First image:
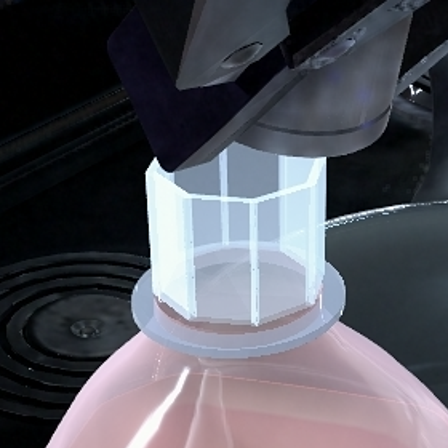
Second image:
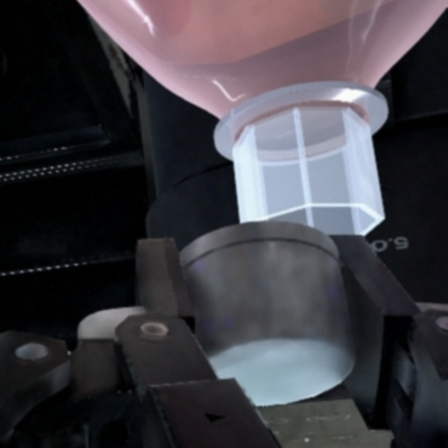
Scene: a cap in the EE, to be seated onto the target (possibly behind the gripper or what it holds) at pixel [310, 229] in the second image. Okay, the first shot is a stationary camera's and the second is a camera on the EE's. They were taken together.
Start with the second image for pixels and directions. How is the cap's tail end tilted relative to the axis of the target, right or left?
right
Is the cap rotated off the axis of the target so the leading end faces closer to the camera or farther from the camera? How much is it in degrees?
farther, 14°
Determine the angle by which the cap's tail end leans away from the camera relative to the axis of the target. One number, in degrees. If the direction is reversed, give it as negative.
-14
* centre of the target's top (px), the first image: (237, 162)
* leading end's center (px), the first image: (285, 99)
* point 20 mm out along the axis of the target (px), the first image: (234, 28)
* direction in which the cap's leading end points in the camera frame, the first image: [-0.20, 0.71, 0.68]
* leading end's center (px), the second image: (252, 265)
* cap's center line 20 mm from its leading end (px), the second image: (266, 357)
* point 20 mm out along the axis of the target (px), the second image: (325, 329)
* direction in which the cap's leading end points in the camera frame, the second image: [0.00, -0.84, 0.55]
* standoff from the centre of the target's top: 6.0 mm
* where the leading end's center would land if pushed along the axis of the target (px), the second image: (249, 236)
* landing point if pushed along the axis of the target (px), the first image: (285, 137)
